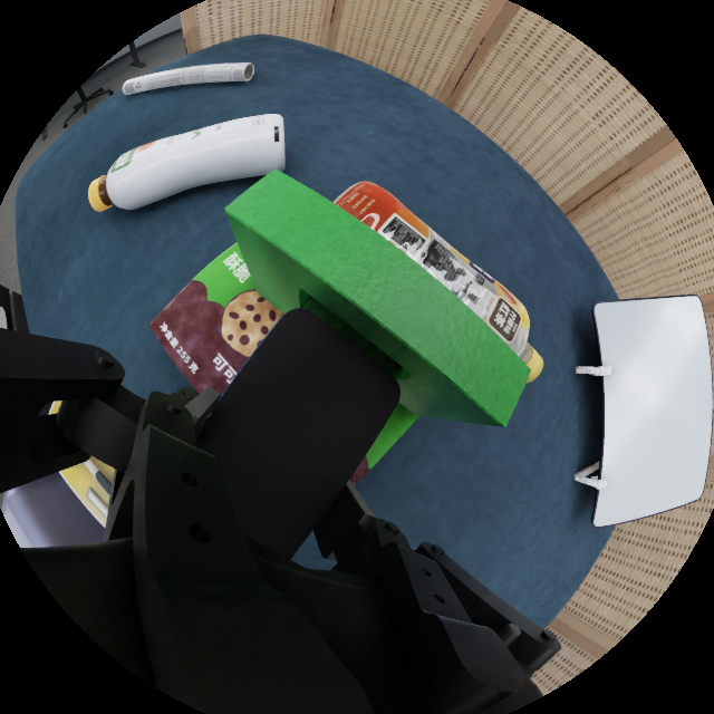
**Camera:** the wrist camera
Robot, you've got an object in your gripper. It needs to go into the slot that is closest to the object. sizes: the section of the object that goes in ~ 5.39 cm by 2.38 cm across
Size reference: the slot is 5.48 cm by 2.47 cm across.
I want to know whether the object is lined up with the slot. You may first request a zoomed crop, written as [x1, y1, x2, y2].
[90, 200, 500, 610]
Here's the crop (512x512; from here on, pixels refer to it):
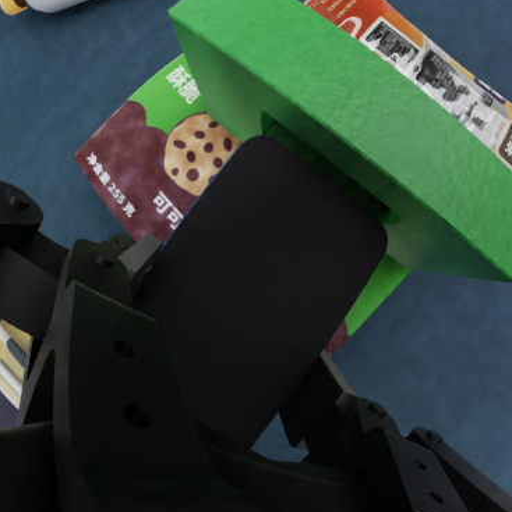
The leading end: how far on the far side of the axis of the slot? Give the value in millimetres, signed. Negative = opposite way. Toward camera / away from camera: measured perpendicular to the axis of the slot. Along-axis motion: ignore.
-3.4
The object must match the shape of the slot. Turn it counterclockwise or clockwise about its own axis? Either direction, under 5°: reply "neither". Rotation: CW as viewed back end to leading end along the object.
counterclockwise
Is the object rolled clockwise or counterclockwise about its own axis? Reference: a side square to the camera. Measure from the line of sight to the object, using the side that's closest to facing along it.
clockwise
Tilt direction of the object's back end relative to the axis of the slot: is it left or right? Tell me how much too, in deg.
right, 2°
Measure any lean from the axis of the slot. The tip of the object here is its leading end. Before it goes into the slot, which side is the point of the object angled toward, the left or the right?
It's angled toward the left.
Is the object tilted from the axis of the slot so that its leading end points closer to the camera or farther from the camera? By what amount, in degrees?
farther, 1°
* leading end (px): [321, 182]
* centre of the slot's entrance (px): [326, 173]
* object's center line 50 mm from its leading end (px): [228, 316]
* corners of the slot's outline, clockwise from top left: [260, 108], [406, 221], [379, 226], [261, 134]
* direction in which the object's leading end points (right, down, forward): [0.55, -0.80, 0.24]
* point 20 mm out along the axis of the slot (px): [289, 222]
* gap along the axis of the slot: 4.3 mm
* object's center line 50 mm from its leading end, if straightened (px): [223, 312]
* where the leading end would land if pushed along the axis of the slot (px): [329, 171]
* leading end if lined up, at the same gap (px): [318, 183]
